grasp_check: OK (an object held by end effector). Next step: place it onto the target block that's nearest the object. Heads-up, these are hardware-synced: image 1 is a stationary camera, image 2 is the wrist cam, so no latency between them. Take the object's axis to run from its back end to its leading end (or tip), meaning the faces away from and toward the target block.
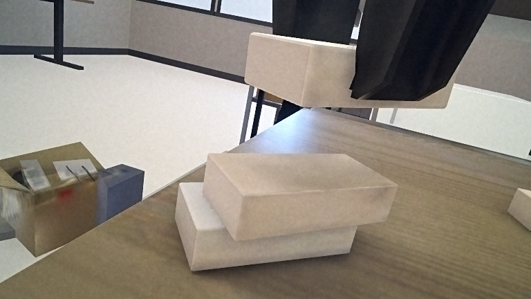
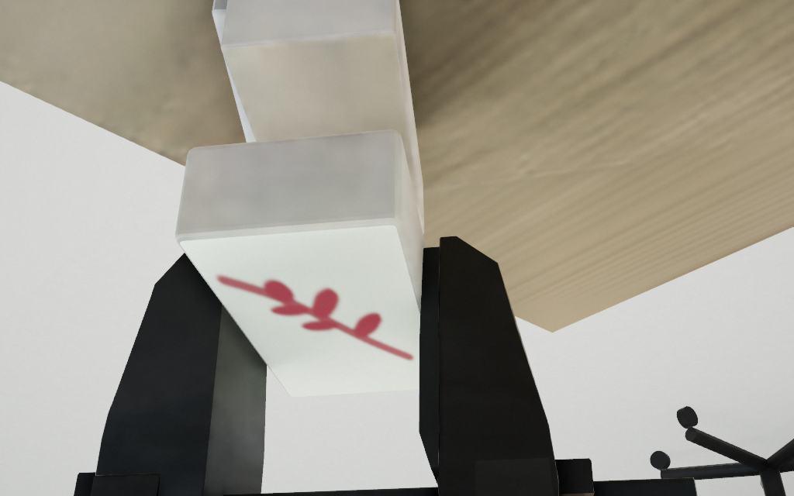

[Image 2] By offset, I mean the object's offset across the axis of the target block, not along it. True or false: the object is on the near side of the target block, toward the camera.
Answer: True

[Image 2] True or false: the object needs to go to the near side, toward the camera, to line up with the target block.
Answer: False

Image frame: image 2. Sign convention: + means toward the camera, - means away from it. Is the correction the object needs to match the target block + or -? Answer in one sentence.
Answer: The correction is -.

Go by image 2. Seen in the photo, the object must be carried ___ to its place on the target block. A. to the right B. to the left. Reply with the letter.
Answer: B

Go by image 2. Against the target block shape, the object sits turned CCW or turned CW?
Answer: CCW

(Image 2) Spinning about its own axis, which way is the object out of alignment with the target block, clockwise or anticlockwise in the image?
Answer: It's out anticlockwise.

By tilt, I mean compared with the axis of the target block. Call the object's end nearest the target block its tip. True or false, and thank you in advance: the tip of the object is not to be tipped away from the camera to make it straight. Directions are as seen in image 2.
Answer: False

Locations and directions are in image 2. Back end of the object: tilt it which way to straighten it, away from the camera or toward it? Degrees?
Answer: Toward the camera, 3°

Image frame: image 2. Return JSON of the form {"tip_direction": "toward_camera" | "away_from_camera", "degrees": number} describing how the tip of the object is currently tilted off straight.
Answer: {"tip_direction": "toward_camera", "degrees": 3}
